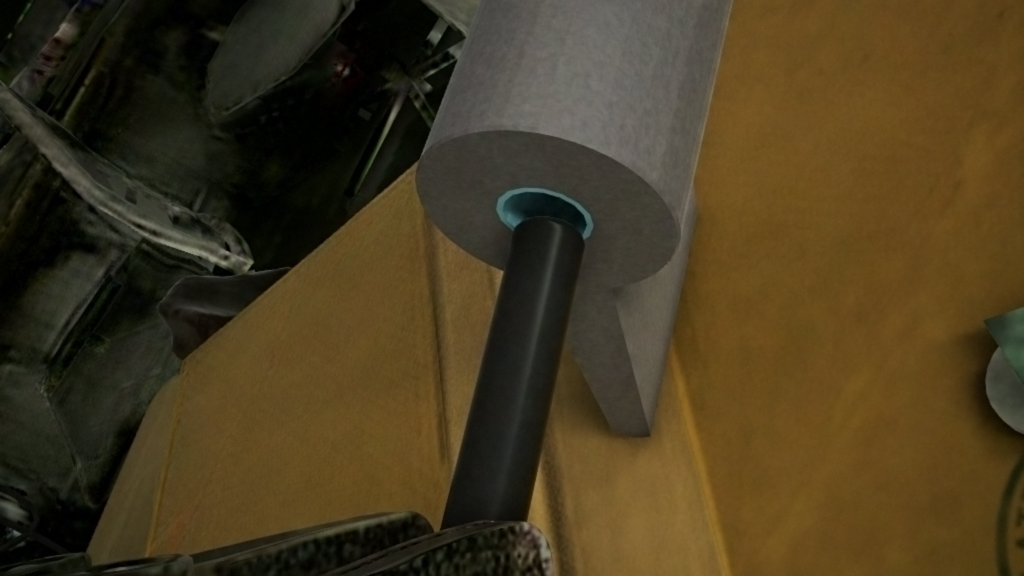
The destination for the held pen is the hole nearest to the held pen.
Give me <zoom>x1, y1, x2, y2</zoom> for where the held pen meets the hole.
<zoom>340, 130, 770, 560</zoom>
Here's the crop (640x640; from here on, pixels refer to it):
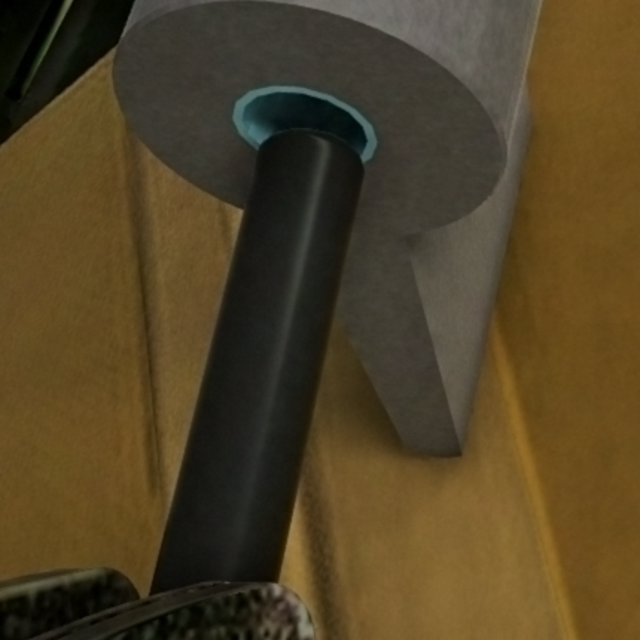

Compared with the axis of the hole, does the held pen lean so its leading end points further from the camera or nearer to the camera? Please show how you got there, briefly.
If it were straight, the held pen would be seen about 58° from end-on
It's seen about 61° from end-on
Its tail end leans 61 - 58 = 3° further from the camera, so its leading end points nearer to the camera
Answer: nearer

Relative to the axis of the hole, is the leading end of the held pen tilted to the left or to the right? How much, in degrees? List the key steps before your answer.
Leading end at (313, 148)
30 mm back along its center line: (248, 433)
If it were straight, that would be at (233, 423)
The difference has a component of 18.2 px to the right
At about 11.16 px/mm, that's 18.2 / 11.16 = 1.6 mm
Its tail end leans asin(1.6 / 30) = 3° that way, so its leading end points to the left
Answer: left, 3°
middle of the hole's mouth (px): (304, 130)
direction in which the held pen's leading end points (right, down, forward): [0.21, -0.88, 0.43]
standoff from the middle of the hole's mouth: 1.3 mm
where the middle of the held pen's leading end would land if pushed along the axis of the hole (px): (317, 137)
